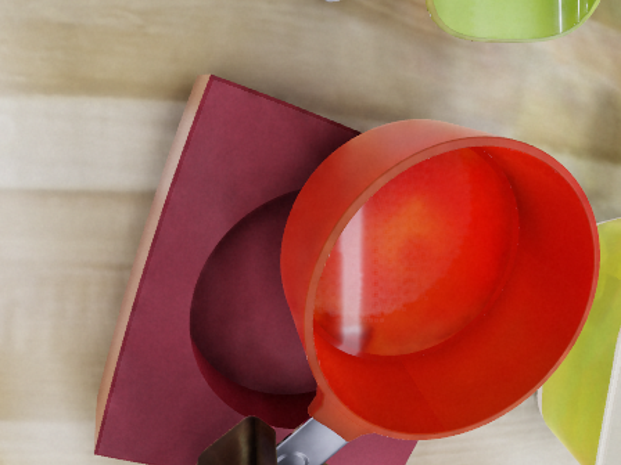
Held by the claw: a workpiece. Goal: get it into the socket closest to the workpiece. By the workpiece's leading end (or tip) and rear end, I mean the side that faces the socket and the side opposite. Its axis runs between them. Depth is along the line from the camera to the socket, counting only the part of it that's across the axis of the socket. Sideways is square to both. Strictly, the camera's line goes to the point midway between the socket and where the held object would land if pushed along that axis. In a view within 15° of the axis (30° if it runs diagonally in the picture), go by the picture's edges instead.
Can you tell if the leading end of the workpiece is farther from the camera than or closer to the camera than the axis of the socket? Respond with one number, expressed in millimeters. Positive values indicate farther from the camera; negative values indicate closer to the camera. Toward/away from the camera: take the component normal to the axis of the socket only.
2

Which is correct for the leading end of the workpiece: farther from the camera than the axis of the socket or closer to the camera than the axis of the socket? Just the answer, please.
Farther
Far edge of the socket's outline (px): (403, 383)
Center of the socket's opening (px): (324, 317)
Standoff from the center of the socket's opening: 5 mm

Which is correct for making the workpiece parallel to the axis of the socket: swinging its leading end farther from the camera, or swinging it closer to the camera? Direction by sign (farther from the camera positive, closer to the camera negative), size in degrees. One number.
-0.1

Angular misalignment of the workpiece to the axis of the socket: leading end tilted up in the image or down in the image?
Up

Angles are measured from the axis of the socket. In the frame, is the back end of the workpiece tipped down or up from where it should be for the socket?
down
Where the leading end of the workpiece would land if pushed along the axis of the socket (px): (401, 244)
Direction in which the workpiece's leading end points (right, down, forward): [-0.24, -0.42, 0.87]
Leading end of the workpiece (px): (409, 250)
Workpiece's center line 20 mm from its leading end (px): (442, 280)
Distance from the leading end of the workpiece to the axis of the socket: 29 mm
